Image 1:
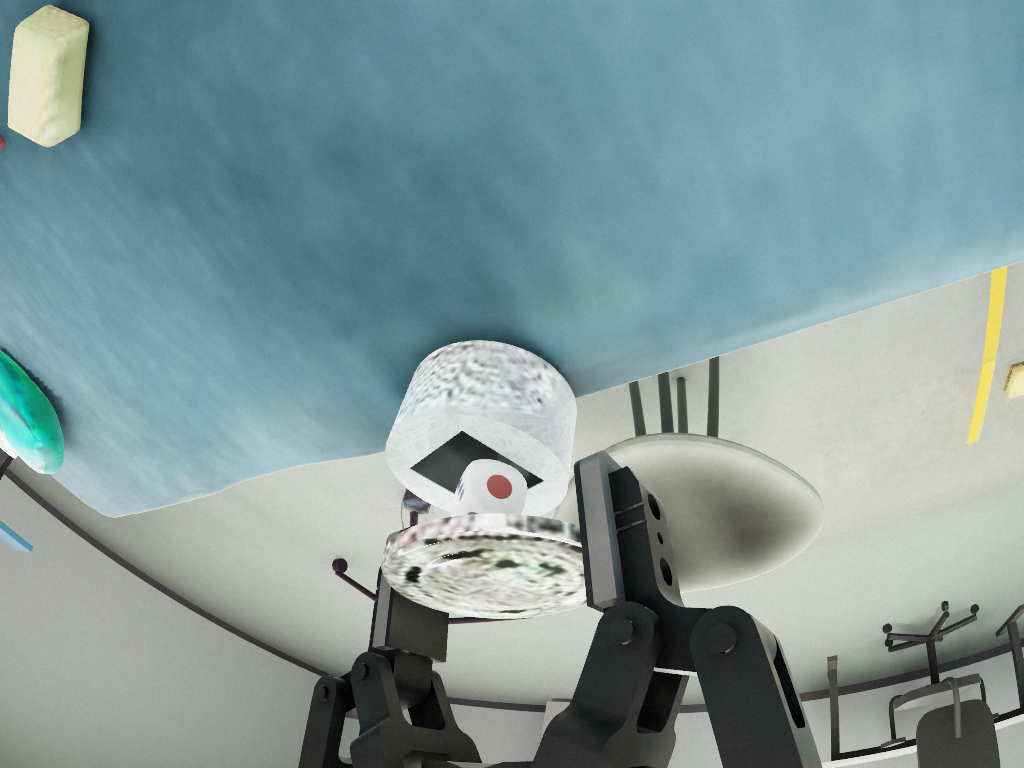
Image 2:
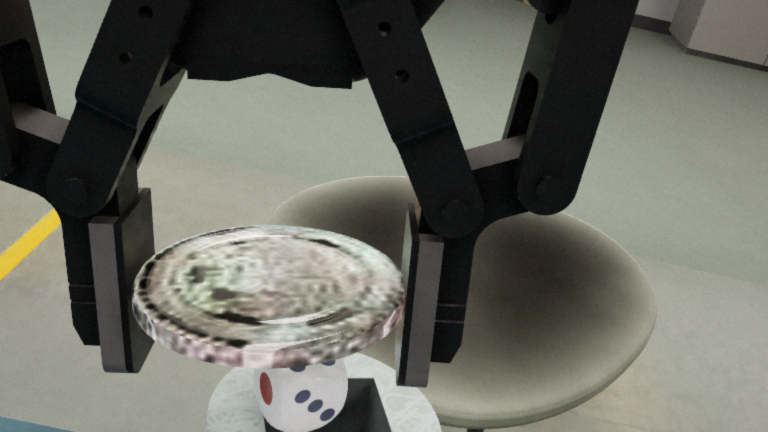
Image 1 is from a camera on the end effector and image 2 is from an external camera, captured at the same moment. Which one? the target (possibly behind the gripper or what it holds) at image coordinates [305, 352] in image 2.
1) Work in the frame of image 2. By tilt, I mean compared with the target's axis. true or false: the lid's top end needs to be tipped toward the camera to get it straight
true
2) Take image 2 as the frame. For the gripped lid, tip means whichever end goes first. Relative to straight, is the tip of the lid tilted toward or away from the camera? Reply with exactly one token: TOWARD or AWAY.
TOWARD
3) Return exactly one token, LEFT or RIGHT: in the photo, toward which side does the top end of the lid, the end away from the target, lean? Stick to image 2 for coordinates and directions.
LEFT
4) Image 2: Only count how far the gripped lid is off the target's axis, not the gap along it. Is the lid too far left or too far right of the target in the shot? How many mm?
Left, 10 mm
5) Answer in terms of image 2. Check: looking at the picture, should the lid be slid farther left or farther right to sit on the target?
Farther right
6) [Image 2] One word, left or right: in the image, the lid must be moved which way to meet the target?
right
